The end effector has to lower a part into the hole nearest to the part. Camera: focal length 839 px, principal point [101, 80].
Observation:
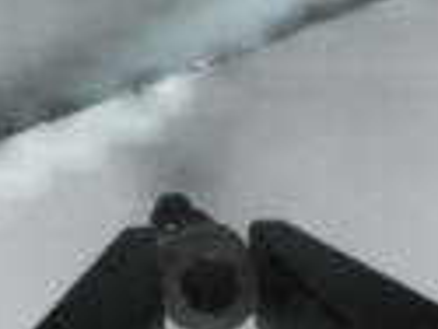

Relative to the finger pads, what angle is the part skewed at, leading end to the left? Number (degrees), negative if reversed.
-1
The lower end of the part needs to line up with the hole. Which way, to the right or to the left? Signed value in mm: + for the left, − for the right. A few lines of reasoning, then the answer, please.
Leading end at [190, 235], hole at [178, 218]
Gap along the axis ≈ 7.2 mm
Pushed straight in, it lands at [184, 231]
Its miss has a component of 6.1 px to the right
Scale that way ≈ 6.11 px/mm
Offset = 6.1 / 6.11 = 1.0 mm
So: 1.0
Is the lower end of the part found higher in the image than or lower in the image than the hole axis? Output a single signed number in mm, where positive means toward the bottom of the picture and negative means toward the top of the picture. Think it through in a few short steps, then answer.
Leading end at [190, 235], hole at [178, 218]
Gap along the axis ≈ 7.2 mm
Pushed straight in, it lands at [184, 231]
Its miss has a component of 12.3 px toward the bottom of the picture
Scale that way ≈ 6.2 px/mm
Offset = 12.3 / 6.2 = 2.0 mm
So: 2.0
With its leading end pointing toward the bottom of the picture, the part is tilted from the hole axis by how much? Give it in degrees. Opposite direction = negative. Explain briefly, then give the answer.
Leading end at [190, 235]
20 mm back along its center line: [202, 268]
If it were straight, that would be at [212, 248]
The difference has a component of 19.3 px toward the bottom of the picture
At about 7.77 px/mm, that's 19.3 / 7.77 = 2.5 mm
Its back end leans asin(2.5 / 20) = 7° that way, so its leading end points toward the top of the picture
So: -7
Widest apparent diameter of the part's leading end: 54 px
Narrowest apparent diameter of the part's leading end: 52 px
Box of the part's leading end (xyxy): [164, 208, 217, 261]
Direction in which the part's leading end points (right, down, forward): [0.03, -0.03, 1.00]
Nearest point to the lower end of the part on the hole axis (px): [184, 222]
